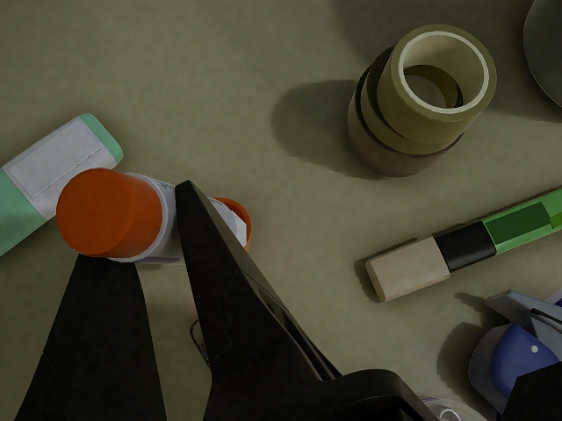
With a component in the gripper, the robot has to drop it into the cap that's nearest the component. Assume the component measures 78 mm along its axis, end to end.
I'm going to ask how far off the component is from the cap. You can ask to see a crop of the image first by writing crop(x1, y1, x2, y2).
crop(110, 130, 270, 290)
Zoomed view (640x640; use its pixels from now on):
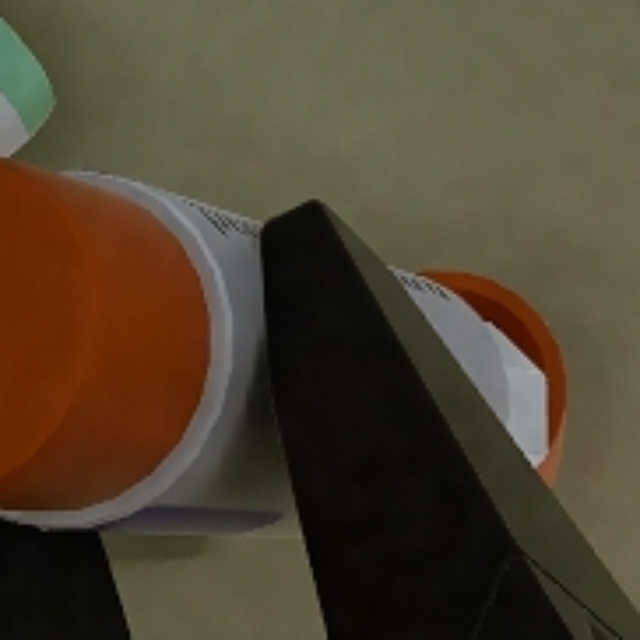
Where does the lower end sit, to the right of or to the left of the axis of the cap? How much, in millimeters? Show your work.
Lower end at (455, 419), cap at (440, 389)
Gap along the axis ≈ 5.8 mm
Pushed straight in, it lands at (457, 435)
Its miss has a component of 17.7 px to the right
Scale that way ≈ 11.83 px/mm
Offset = 17.7 / 11.83 = 1.5 mm
Final answer: Right, 1.5 mm
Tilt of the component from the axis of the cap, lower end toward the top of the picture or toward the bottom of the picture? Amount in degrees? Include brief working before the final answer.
Lower end at (455, 419)
50 mm back along its center line: (181, 369)
If it were straight, that would be at (438, 225)
The difference has a component of 134.2 px toward the bottom of the picture
At about 15.31 px/mm, that's 134.2 / 15.31 = 8.8 mm
Its back end leans asin(8.8 / 50) = 10° that way, so its lower end points toward the top of the picture
Final answer: Up, 10 degrees
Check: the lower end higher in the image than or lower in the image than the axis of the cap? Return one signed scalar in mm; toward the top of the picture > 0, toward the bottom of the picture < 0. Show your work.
Lower end at (455, 419), cap at (440, 389)
Gap along the axis ≈ 5.8 mm
Pushed straight in, it lands at (457, 435)
Its miss has a component of 46.6 px toward the bottom of the picture
Scale that way ≈ 11.37 px/mm
Offset = 46.6 / 11.37 = 4.1 mm
Final answer: -4.1
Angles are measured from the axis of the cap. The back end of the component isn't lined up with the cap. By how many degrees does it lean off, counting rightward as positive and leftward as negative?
-18°
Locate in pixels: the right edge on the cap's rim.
(549, 390)
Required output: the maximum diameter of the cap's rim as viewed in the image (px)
216 px
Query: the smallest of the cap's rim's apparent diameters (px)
205 px
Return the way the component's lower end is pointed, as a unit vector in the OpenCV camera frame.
[0.25, 0.10, 0.96]
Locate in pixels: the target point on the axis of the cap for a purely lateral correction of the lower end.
(439, 371)
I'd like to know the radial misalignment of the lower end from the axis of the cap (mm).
4.4 mm
